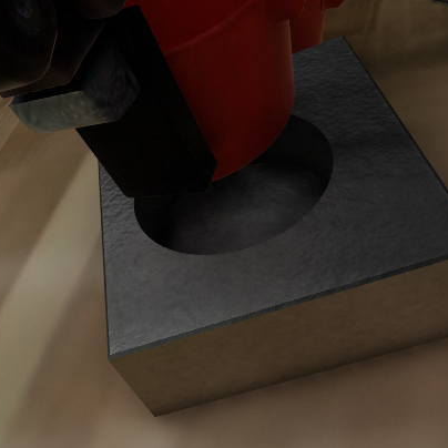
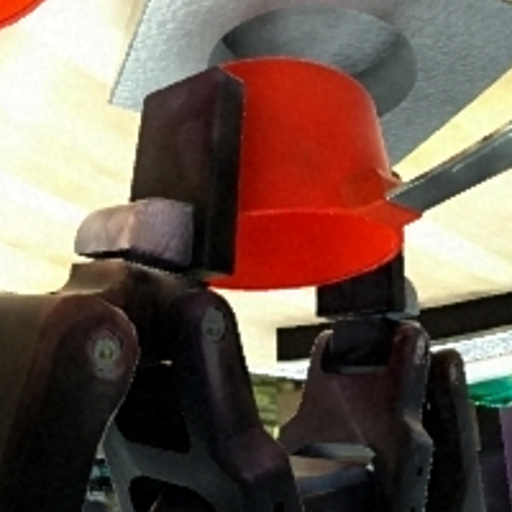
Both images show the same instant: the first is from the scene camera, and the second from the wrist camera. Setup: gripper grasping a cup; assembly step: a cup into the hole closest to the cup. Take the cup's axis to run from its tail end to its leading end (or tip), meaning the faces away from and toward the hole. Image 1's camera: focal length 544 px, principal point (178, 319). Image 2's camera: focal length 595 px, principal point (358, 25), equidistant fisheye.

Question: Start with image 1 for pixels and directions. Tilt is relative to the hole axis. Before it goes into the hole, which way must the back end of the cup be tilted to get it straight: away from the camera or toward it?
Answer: The back end must be tilted 5° away from the camera.
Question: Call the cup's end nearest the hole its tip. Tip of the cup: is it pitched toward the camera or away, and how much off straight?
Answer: Away, 5°
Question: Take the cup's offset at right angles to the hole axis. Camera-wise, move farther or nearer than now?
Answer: Nearer
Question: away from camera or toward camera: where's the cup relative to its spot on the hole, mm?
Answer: away from camera, 10.6 mm
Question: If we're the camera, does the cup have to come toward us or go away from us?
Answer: toward us
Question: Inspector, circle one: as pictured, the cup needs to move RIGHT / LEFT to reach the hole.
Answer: Right
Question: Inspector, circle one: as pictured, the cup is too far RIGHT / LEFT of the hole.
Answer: Left
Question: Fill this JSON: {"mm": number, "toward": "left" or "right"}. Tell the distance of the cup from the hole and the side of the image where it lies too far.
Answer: {"mm": 3.4, "toward": "left"}
